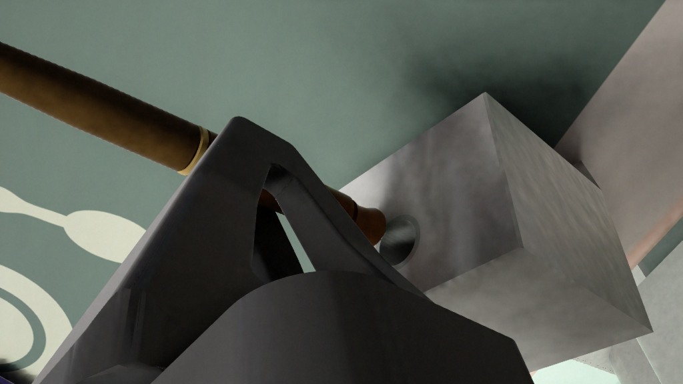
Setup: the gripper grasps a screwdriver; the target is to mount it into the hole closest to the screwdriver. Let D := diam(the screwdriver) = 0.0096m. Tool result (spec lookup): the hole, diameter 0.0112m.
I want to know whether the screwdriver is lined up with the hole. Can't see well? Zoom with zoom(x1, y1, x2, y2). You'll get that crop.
zoom(330, 170, 440, 280)
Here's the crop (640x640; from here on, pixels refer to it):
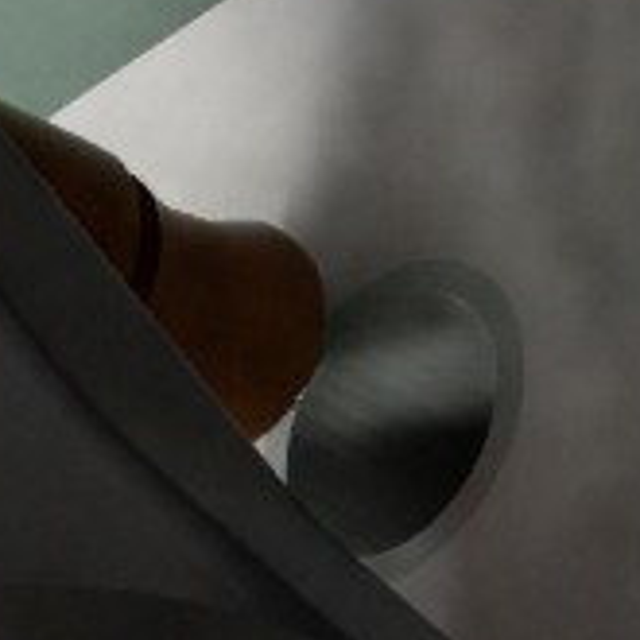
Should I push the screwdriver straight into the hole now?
No. Swing the screwdriver's rear end 4 degrees up in the image and 4 degrees away from the camera, pivoting on its leading end. Shift the screwdriver 5.2 mm toward the camera. Then push it straight in.
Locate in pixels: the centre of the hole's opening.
[388, 422]
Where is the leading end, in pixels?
[245, 344]
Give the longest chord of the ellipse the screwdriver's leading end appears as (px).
240
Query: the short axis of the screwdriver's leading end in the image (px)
157
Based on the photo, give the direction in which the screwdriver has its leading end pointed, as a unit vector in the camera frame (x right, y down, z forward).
[0.72, 0.34, 0.60]
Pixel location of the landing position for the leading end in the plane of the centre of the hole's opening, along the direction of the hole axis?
[315, 383]
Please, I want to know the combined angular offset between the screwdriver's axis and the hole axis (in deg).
5
